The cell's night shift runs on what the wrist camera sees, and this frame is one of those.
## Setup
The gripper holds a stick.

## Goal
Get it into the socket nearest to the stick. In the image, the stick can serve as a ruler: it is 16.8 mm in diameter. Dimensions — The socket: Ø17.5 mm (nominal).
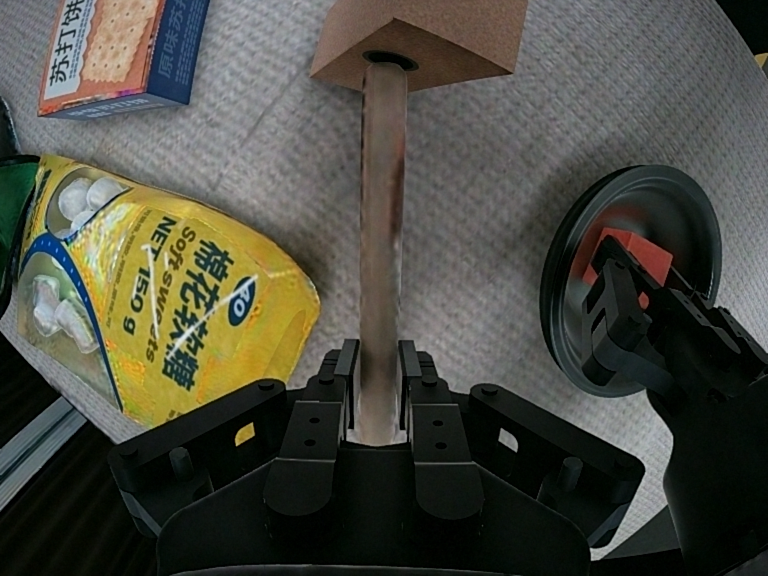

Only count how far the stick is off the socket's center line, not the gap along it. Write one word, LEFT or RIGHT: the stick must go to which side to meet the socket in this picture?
RIGHT
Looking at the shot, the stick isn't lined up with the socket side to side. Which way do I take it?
Right
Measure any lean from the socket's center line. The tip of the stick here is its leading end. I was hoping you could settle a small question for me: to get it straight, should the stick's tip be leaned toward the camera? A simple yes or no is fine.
Yes
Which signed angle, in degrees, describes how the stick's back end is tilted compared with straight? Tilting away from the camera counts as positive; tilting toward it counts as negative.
-1.9°
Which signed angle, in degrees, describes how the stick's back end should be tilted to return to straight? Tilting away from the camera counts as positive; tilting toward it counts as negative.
+1.9°
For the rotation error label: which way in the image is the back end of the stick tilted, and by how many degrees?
Right, 11.8°
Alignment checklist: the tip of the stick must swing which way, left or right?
right
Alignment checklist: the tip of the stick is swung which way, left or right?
left
